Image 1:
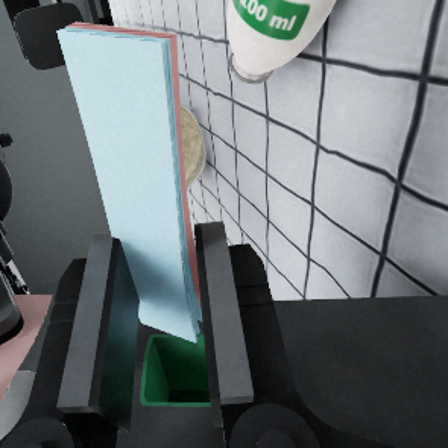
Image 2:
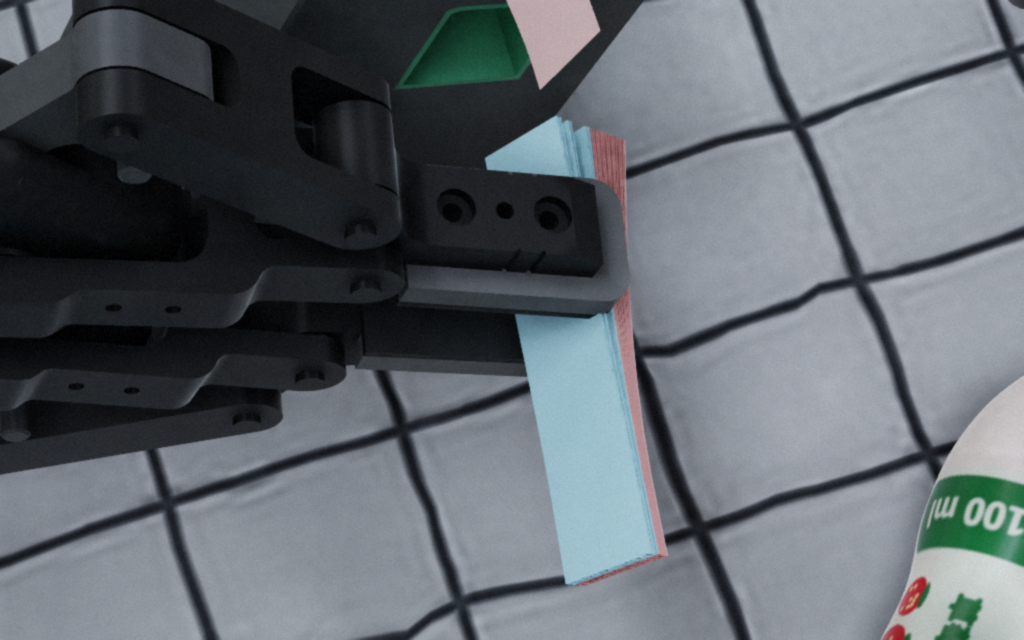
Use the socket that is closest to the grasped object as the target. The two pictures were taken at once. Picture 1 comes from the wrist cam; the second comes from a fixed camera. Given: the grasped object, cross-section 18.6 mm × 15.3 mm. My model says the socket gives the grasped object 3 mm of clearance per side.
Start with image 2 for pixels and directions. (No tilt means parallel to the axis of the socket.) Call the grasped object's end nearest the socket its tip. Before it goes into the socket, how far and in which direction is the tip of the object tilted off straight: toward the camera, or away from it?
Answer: 3° away from the camera

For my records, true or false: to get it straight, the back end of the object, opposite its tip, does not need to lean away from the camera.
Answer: False

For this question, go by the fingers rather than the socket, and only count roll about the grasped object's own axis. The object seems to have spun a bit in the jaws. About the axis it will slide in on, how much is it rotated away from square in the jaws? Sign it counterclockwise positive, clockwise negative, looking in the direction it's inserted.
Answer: -25°

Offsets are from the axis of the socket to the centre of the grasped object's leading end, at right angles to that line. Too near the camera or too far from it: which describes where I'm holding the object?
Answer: Too far from it.

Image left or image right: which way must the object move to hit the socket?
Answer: Image left

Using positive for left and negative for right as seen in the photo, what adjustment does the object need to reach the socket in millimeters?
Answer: +6.1 mm

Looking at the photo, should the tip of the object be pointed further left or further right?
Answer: It should be pointed further left.

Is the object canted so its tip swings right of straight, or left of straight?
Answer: Right

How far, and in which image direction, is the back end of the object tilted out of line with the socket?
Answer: 9° to the left

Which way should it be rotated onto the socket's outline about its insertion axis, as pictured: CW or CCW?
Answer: CCW

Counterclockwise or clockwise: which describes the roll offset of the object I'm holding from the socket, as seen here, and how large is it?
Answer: Clockwise, 20°.
